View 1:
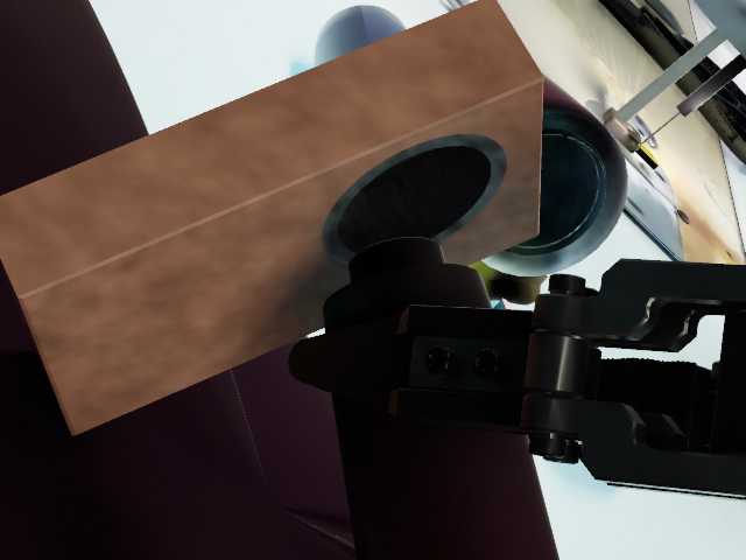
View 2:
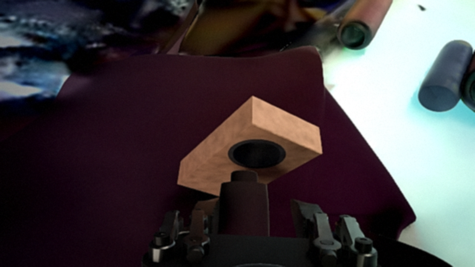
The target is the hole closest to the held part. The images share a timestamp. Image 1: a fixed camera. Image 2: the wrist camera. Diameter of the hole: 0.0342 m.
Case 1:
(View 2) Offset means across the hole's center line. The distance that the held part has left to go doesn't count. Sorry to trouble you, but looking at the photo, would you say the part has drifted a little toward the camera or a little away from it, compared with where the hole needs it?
away
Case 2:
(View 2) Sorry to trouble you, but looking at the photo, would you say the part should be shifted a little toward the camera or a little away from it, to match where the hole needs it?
toward
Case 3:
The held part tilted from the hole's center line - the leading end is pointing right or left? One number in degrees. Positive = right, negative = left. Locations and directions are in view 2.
0
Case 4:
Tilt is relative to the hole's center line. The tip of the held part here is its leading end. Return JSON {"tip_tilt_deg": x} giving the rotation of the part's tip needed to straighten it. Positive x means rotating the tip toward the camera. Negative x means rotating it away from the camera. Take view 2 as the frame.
{"tip_tilt_deg": -17}
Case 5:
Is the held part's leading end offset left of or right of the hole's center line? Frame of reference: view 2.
left
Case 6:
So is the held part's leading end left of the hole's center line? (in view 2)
yes
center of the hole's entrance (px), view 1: (415,201)
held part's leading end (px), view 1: (394,253)
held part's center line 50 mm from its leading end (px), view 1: (444,495)
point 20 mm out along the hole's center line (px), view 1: (458,279)
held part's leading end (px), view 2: (244,172)
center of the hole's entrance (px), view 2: (256,155)
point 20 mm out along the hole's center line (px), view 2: (256,180)
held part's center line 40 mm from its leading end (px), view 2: (243,230)
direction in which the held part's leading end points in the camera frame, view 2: [0.03, -0.96, 0.29]
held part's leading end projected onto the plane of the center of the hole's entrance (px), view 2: (244,158)
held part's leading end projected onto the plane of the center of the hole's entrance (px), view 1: (370,210)
